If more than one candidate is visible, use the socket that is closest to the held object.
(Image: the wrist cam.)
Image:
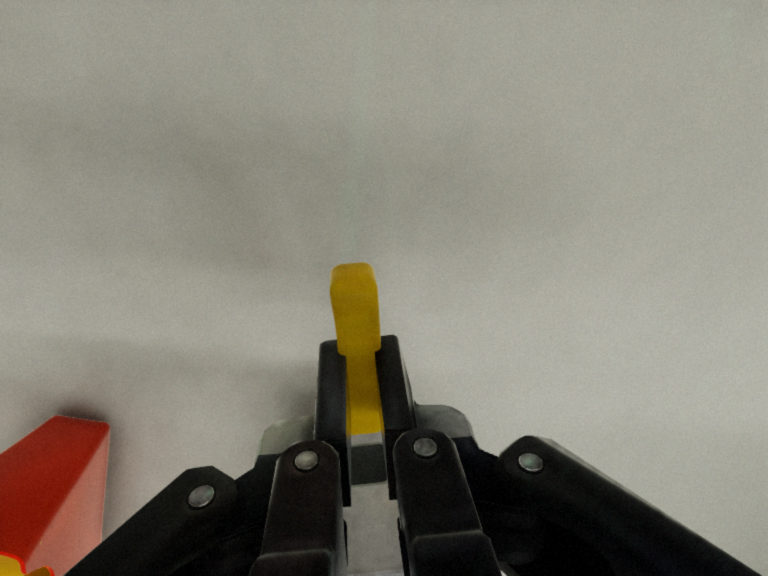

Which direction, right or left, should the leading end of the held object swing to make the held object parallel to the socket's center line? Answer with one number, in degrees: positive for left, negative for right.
1
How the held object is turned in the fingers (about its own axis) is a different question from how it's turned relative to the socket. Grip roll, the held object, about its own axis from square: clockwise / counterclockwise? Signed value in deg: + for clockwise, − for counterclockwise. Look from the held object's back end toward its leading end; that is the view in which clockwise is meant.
2
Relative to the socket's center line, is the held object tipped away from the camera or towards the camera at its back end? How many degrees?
3° towards
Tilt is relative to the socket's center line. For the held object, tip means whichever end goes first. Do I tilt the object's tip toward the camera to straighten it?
Yes.
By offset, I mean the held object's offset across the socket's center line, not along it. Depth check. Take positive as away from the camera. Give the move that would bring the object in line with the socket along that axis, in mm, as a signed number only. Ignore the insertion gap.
+6.2
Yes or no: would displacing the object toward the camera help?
No
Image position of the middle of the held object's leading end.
[364, 422]
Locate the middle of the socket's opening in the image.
[366, 463]
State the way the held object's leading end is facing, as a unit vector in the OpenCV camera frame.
[0.04, 0.84, 0.54]
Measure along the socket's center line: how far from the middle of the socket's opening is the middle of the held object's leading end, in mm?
24.9 mm
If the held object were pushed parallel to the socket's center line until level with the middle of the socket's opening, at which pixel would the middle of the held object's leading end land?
[368, 478]
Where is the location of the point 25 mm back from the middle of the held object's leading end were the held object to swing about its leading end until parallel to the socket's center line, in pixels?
[360, 354]
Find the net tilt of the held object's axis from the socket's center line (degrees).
3
